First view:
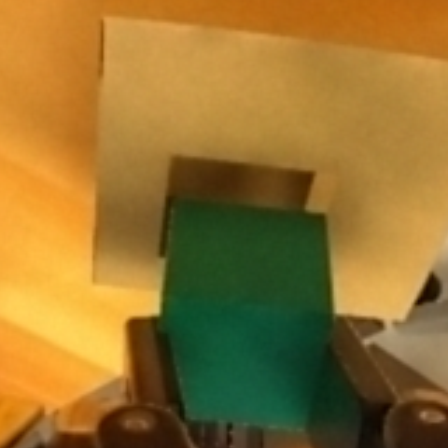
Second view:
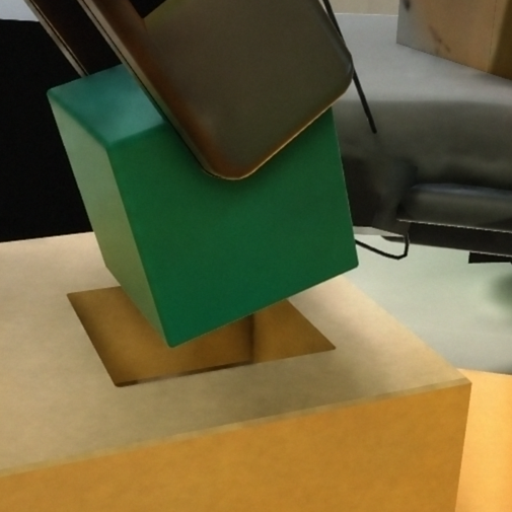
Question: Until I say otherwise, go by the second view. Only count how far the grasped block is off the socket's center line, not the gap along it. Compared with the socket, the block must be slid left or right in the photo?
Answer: Left
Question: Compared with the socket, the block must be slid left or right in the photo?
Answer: Left
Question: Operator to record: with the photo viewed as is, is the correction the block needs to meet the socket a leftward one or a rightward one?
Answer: Leftward
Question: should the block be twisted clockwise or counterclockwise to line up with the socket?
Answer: clockwise
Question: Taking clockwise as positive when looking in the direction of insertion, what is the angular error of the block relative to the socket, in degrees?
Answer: -3°
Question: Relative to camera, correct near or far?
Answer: Near
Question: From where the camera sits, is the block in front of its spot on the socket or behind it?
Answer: behind
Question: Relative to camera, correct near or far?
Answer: Near
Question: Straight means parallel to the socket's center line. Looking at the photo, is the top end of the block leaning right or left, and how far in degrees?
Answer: Left, 13°
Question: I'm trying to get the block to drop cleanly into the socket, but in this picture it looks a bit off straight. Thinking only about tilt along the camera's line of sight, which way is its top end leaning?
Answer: Toward the camera
